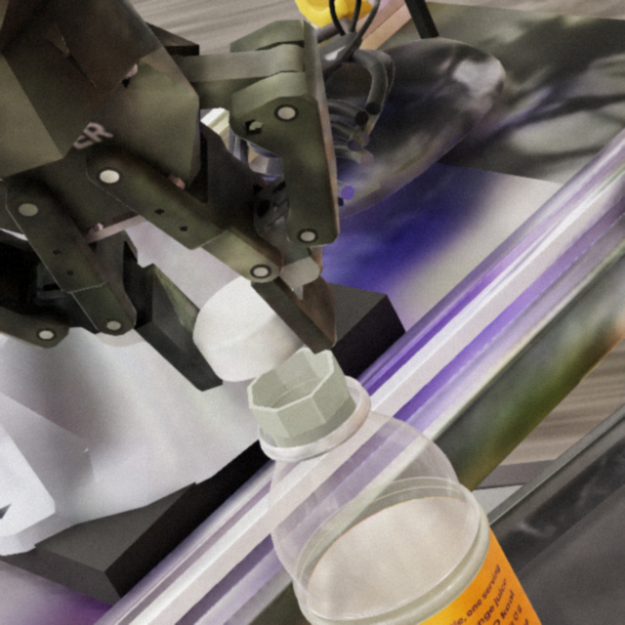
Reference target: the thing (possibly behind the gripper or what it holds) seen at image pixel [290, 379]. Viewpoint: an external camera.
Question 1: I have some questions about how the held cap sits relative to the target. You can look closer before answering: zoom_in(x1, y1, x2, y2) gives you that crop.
zoom_in(170, 310, 380, 520)
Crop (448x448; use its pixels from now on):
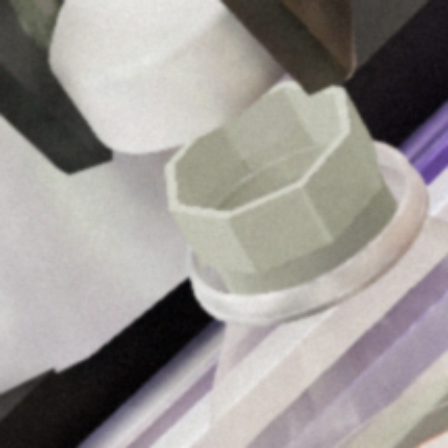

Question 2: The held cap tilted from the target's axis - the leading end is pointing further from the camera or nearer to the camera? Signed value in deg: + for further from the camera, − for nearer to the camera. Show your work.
If it were straight, the held cap would be seen about 61° from end-on
It's seen about 62° from end-on
Its rear end leans 62 - 61 = 1° further from the camera, so its leading end points nearer to the camera
=> -1

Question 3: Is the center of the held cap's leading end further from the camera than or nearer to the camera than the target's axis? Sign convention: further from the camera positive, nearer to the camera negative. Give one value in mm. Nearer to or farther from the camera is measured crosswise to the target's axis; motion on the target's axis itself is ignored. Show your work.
Leading end at [204, 65], target at [256, 148]
Gap along the axis ≈ 16.1 mm
Pushed straight on, it lands at [255, 155]
Its miss has a component of 5.3 px nearer to the camera
Scale that way ≈ 3.76 px/mm
Offset = 5.3 / 3.76 = 1.4 mm
=> -1.4
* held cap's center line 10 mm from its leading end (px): [166, 10]
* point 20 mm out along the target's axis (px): [193, 35]
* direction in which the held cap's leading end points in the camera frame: [0.49, 0.74, 0.46]
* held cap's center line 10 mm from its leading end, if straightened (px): [172, 7]
